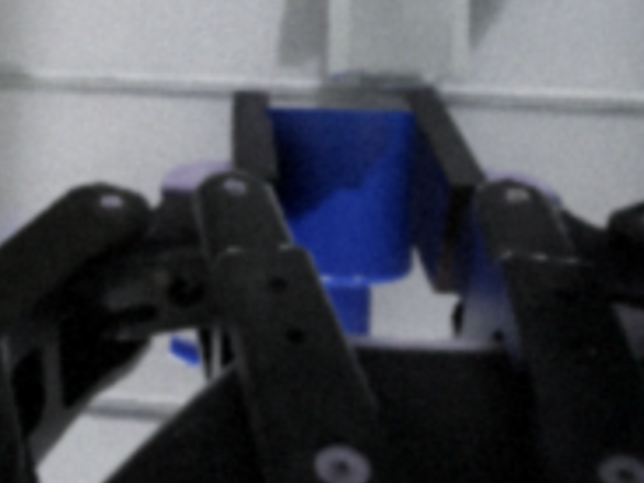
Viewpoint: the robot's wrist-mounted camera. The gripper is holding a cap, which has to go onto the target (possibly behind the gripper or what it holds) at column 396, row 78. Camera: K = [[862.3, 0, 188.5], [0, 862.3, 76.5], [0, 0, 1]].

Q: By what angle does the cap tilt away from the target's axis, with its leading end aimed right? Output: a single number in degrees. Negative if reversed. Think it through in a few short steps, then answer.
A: Leading end at [337, 109]
30 mm back along its center line: [334, 265]
If it were straight, that would be at [332, 267]
The difference has a component of 1.4 px right
At about 5.3 px/mm, that's 1.4 / 5.3 = 0.3 mm
Its tail end leans asin(0.3 / 30) = 1° that way, so its leading end points left
Final answer: -1

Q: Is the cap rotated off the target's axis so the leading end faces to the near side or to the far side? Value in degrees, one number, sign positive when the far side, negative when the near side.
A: -5
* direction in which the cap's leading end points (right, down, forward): [0.03, -1.00, 0.04]
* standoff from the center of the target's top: 5.4 mm
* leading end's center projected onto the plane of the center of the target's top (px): [338, 82]
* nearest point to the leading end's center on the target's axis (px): [395, 108]
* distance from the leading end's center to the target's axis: 13.0 mm
